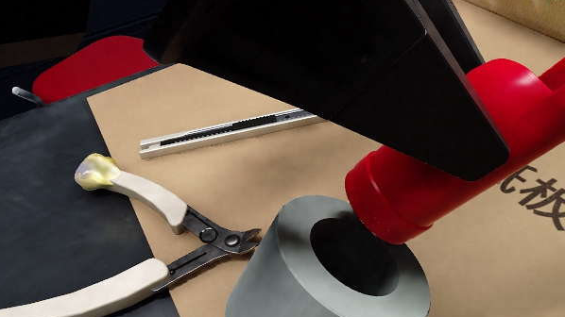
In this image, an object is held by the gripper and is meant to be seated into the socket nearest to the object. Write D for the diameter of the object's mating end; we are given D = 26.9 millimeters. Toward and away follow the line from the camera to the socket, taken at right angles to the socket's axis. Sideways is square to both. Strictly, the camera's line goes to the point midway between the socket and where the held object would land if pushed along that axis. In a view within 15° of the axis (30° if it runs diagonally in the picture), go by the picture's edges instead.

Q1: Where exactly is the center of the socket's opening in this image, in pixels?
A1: (355, 254)

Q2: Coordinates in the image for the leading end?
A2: (376, 206)

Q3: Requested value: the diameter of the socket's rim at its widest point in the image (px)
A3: 104 px

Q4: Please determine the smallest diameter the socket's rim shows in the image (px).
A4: 57 px

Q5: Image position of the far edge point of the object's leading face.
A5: (388, 191)

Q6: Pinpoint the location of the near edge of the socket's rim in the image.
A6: (336, 279)

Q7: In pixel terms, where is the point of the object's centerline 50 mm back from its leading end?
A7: (530, 94)

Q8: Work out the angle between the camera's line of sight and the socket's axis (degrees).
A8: 56°

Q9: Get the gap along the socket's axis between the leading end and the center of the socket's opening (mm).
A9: 12.4 mm

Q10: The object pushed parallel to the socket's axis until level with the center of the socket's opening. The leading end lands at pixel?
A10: (355, 234)

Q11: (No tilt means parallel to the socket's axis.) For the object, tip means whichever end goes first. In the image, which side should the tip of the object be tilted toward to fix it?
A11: Right

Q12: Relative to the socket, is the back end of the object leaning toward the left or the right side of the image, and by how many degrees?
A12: Toward the right side, 15 degrees

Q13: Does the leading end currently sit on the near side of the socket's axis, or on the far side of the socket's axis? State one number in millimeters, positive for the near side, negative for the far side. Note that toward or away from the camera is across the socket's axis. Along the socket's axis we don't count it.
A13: -8.6

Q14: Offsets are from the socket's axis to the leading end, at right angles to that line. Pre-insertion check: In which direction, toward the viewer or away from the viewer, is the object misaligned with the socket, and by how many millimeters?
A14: Away from the viewer, 8.6 mm
